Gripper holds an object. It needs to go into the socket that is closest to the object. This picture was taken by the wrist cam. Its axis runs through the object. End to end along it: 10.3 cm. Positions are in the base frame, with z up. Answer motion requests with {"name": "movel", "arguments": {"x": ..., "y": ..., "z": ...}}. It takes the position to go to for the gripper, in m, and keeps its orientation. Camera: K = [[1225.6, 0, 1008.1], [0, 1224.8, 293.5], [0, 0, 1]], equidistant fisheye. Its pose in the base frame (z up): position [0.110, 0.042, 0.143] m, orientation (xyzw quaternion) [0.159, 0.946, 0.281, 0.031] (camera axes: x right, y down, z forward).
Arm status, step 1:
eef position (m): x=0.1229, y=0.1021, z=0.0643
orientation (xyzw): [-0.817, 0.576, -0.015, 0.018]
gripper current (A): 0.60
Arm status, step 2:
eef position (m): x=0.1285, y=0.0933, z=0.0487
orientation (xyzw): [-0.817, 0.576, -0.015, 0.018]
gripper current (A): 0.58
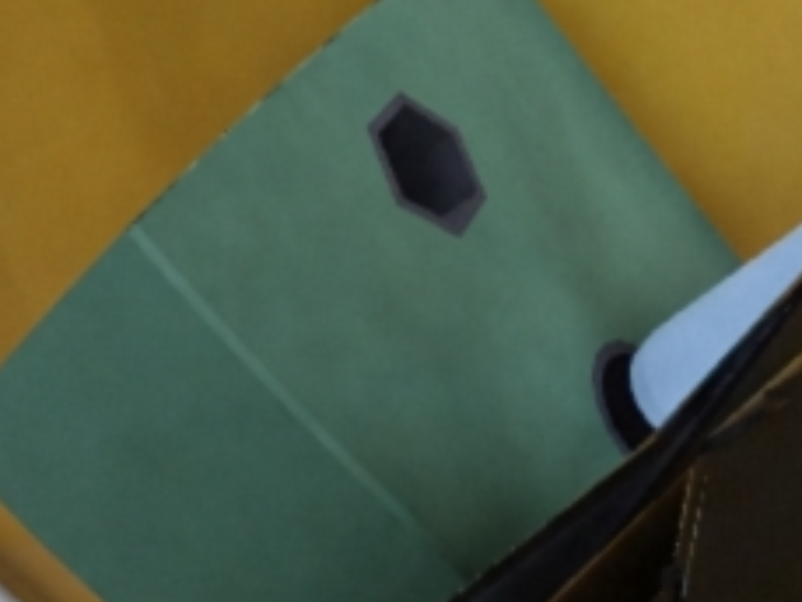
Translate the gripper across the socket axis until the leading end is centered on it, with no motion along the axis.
{"name": "movel", "arguments": {"x": 0.1286, "y": 0.0928, "z": 0.0506}}

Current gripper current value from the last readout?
0.58 A

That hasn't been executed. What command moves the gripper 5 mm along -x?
{"name": "movel", "arguments": {"x": 0.1235, "y": 0.0933, "z": 0.0487}}
